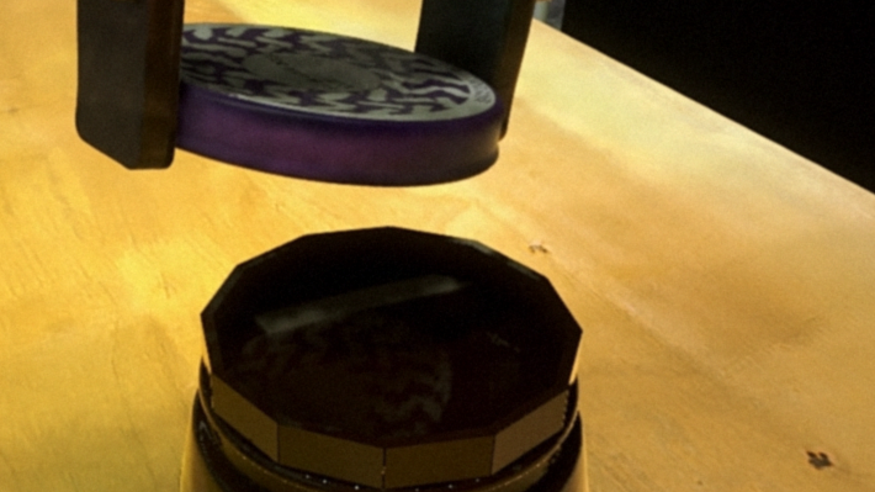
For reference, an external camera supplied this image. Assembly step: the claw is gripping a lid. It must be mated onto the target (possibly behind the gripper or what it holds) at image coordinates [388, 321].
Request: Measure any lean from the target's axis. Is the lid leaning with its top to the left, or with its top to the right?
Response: Top to the right
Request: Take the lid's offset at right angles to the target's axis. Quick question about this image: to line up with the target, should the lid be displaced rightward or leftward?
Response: It should be displaced rightward.
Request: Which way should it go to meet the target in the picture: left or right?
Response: Right
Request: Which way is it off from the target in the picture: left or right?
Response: Left
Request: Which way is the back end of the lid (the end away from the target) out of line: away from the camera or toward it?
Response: Away from the camera
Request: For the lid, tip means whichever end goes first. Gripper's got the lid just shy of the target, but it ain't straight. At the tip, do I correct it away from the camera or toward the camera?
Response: Away
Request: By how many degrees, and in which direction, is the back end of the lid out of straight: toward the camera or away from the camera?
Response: 11°, away from the camera
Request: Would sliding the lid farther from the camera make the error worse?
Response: Yes
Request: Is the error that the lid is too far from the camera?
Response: Yes
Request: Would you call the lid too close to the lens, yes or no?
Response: No
